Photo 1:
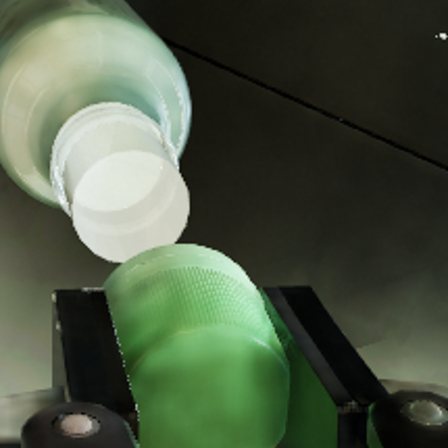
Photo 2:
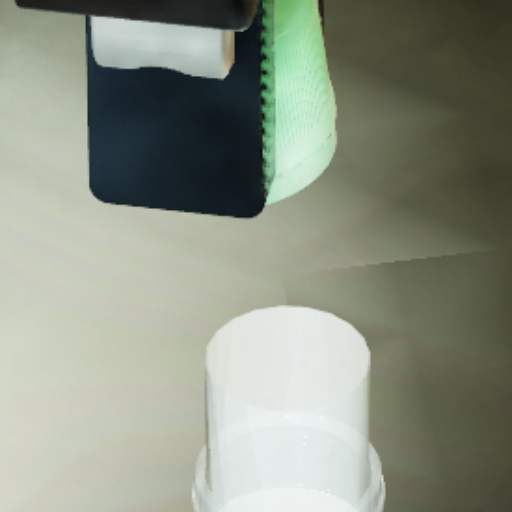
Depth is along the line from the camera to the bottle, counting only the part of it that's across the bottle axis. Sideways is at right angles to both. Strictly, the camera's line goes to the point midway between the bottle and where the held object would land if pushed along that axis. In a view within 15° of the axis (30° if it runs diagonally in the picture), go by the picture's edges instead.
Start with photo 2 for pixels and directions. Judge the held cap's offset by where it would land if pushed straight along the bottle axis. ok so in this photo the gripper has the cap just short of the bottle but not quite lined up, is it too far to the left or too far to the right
too far to the left
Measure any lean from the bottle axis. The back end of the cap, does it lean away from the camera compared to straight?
Yes
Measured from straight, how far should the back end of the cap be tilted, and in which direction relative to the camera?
2°, toward the camera
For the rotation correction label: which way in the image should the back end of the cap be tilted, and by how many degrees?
Right, 7°
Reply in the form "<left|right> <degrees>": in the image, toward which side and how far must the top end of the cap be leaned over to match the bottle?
right 7
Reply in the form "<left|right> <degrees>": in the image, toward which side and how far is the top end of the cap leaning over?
left 7
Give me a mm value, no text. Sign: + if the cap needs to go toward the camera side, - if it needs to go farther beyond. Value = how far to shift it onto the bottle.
-1
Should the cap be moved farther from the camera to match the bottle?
Yes
